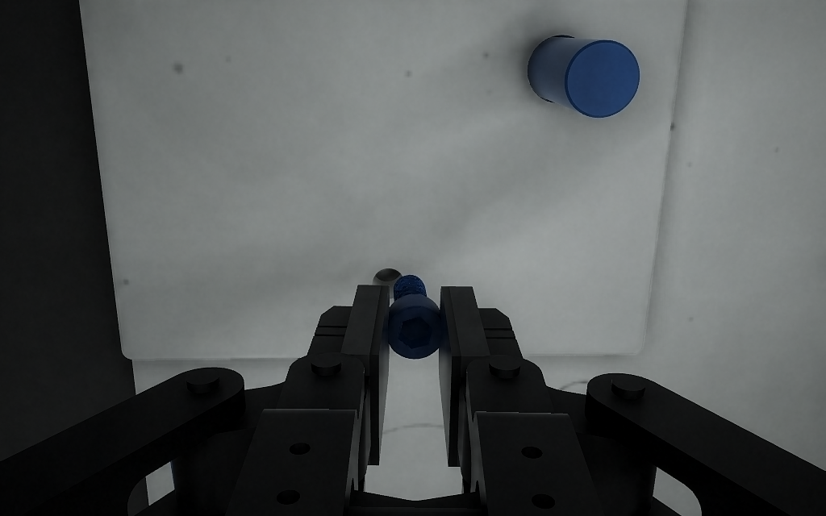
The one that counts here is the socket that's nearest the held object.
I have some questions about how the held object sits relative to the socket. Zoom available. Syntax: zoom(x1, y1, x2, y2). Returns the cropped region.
zoom(330, 190, 490, 350)
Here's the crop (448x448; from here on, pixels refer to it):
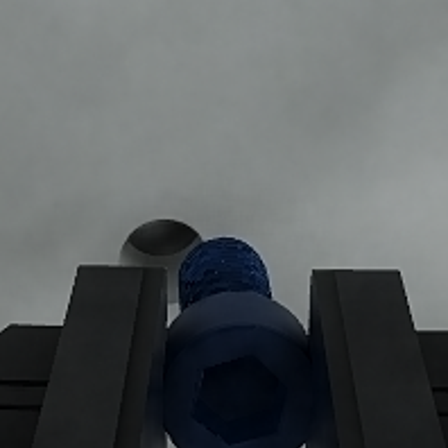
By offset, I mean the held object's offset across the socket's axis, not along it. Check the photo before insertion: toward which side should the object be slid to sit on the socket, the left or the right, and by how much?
The left, 5 mm
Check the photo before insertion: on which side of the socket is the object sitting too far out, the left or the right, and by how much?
The right, 5 mm
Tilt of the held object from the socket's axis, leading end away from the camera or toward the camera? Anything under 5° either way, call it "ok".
ok
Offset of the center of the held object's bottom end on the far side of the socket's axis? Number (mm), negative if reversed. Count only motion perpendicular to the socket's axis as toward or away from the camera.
-5
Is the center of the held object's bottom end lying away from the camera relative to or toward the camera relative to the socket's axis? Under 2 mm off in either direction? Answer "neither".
toward
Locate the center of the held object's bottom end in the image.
(223, 279)
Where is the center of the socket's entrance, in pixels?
(164, 262)
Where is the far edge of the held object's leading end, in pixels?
(227, 321)
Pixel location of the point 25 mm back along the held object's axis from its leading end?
(237, 389)
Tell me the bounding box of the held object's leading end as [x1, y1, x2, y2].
[178, 237, 267, 321]
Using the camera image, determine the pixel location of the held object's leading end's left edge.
(177, 284)
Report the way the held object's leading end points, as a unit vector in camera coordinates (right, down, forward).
[-0.05, -0.30, 0.95]
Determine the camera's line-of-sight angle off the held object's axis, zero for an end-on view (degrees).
20°
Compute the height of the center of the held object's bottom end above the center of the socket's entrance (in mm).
19 mm
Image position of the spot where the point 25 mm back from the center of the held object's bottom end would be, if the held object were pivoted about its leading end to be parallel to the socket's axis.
(239, 392)
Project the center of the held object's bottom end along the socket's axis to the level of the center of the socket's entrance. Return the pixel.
(213, 213)
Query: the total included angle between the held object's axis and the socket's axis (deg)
1°
